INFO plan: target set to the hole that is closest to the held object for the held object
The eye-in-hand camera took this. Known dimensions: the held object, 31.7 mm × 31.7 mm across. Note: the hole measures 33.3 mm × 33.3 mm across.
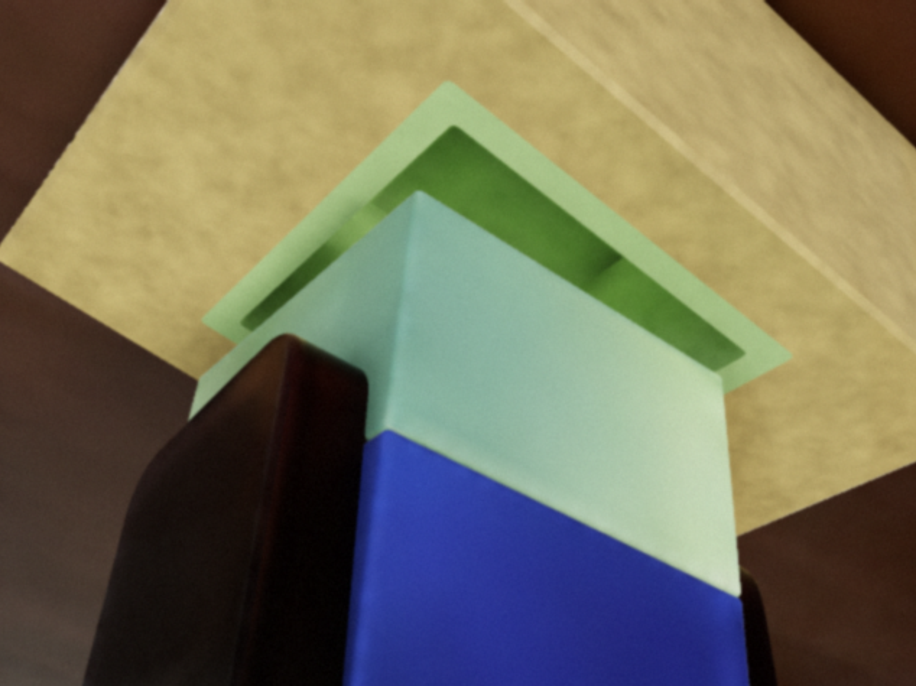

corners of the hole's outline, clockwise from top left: (238, 323), (453, 123), (748, 353), (501, 489)
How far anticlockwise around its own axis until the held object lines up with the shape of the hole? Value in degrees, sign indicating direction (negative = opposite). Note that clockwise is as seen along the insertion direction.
1
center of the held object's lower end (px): (453, 376)
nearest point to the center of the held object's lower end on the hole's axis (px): (467, 399)
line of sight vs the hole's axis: 48 degrees
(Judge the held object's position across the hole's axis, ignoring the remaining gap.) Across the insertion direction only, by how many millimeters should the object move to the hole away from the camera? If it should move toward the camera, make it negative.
+3 mm
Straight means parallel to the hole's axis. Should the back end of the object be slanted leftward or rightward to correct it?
It should be slanted leftward.
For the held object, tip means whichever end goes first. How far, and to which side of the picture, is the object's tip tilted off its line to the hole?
7° to the left
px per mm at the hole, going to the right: 11.0
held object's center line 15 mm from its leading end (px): (438, 535)
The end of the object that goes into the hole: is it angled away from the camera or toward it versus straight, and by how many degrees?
Toward the camera, 4°
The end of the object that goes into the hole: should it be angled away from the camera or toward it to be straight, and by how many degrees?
Away from the camera, 4°
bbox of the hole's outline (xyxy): [238, 123, 748, 489]
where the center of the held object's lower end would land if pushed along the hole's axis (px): (468, 313)
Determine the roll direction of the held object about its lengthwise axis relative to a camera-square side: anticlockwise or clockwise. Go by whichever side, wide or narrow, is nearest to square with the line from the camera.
clockwise
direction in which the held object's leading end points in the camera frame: [0.07, -0.80, 0.60]
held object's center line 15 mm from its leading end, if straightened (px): (417, 524)
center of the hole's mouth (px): (481, 337)
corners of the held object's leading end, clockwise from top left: (198, 376), (418, 185), (724, 375), (477, 506)
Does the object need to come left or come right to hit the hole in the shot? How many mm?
Right, 2 mm
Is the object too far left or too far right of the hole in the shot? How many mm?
Left, 2 mm
